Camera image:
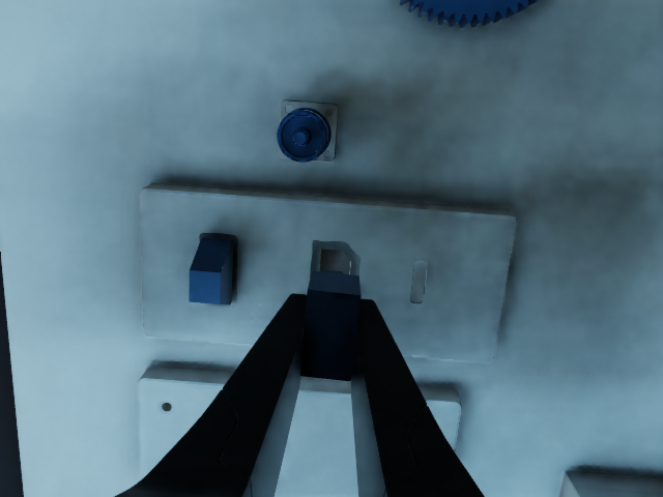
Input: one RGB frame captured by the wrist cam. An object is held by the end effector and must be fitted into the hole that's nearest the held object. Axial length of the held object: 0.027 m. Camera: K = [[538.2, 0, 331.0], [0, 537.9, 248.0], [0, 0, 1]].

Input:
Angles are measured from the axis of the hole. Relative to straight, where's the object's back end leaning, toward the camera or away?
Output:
It's leaning toward the camera.
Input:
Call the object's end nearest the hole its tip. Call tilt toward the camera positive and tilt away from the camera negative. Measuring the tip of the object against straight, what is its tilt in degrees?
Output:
-3°
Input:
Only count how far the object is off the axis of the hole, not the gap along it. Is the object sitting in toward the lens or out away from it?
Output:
in
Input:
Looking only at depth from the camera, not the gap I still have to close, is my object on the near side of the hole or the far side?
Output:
It's on the near side.
